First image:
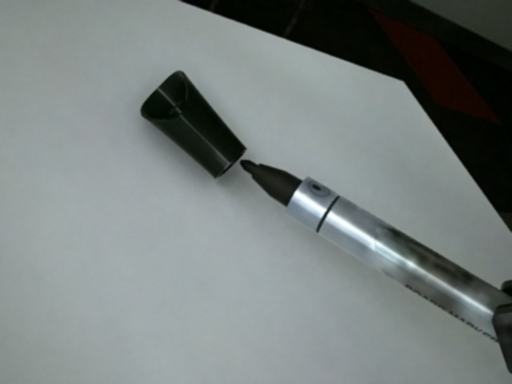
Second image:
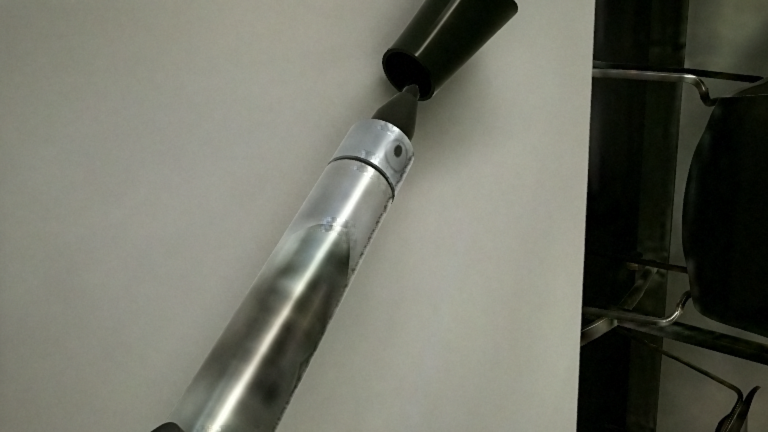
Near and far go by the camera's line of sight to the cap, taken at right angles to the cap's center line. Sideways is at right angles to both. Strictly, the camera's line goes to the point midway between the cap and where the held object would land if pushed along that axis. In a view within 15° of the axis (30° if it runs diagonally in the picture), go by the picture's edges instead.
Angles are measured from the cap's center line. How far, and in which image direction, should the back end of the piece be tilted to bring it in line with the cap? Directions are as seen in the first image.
14° to the left

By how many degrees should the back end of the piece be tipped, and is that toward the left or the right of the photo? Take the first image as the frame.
14°, toward the left.

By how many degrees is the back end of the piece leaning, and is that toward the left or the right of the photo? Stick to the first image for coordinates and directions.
14°, toward the right.

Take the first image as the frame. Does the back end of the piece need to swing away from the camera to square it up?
Yes

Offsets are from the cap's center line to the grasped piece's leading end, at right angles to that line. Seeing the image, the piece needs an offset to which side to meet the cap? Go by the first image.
The left

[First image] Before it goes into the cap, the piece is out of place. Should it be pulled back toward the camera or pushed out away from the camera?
Pulled back
